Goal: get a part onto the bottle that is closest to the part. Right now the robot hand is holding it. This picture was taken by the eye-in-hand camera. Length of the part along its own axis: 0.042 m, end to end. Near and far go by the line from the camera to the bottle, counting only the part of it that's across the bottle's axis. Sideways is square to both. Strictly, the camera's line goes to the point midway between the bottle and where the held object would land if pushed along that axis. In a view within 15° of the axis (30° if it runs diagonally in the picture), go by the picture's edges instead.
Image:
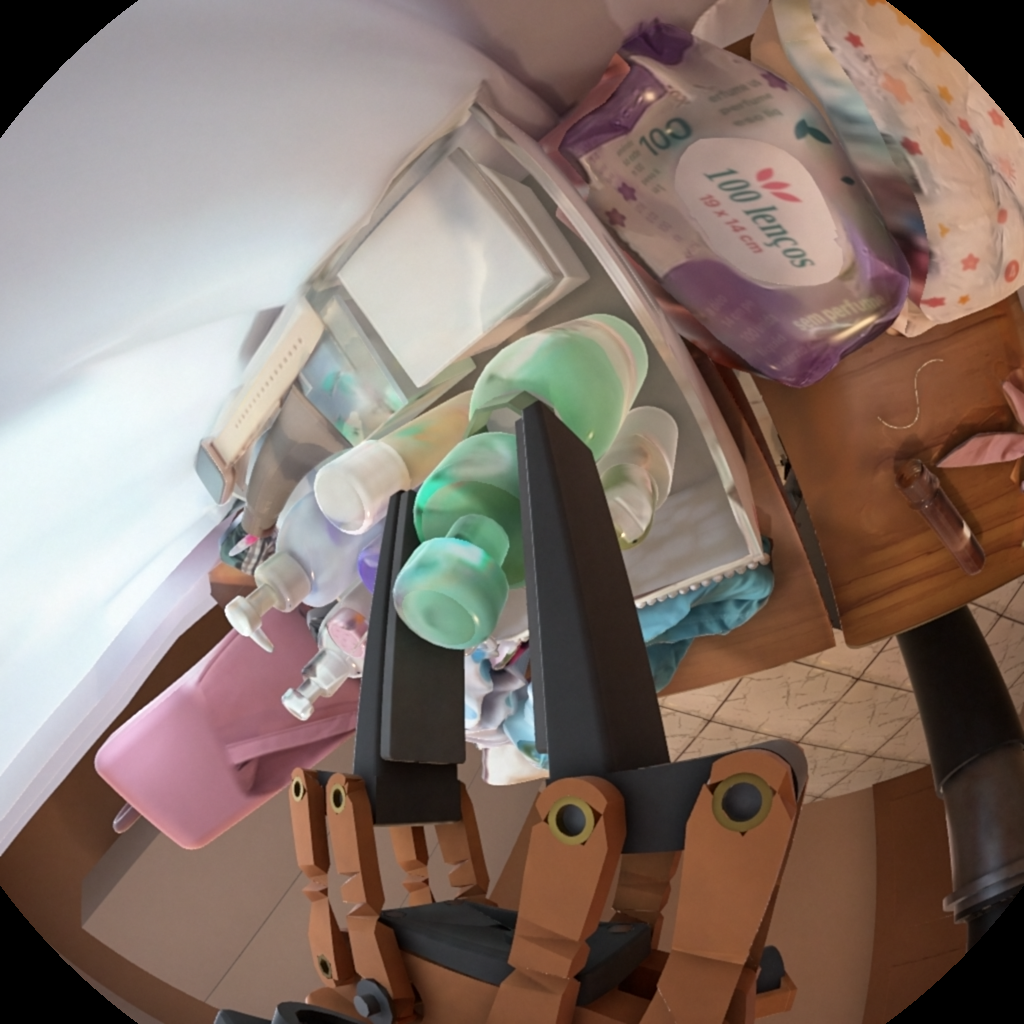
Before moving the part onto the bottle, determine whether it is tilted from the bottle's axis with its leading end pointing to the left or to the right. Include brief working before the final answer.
Leading end at [503, 494]
30 mm back along its center line: [461, 574]
If it were straight, that would be at [443, 564]
The difference has a component of 19.4 px to the right
At about 5.19 px/mm, that's 19.4 / 5.19 = 3.7 mm
Its rear end leans asin(3.7 / 30) = 7° that way, so its leading end points to the left
=> left
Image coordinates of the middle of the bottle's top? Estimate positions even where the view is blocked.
[504, 446]
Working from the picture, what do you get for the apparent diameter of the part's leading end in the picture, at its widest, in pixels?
136 px
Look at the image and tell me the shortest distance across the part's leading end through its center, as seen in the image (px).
112 px
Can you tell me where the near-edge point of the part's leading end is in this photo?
[548, 451]
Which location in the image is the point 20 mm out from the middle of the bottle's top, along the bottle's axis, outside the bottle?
[474, 474]
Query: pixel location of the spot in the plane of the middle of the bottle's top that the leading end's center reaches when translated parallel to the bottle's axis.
[537, 456]
